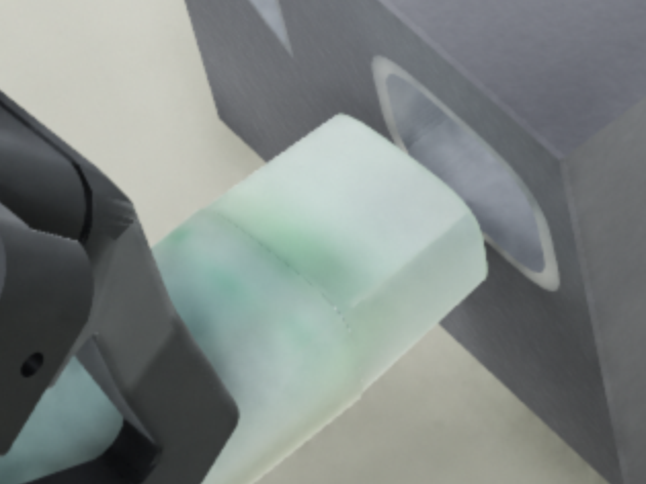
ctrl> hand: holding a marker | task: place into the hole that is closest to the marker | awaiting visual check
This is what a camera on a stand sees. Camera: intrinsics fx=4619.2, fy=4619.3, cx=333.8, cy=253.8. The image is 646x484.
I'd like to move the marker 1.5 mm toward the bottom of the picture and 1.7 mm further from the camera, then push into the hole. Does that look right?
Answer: No. Swing the marker's tail end 2° toward the top of the picture and 6° further from the camera, pivoting on its leading end. Then make that move, and guide it straight in.
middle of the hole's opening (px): x=464, y=173
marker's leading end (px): x=410, y=197
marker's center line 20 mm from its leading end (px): x=280, y=302
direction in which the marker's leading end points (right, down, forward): [0.72, -0.58, 0.37]
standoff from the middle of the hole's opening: 7.3 mm
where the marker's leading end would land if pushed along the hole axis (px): x=460, y=160
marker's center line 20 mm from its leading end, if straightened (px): x=271, y=299
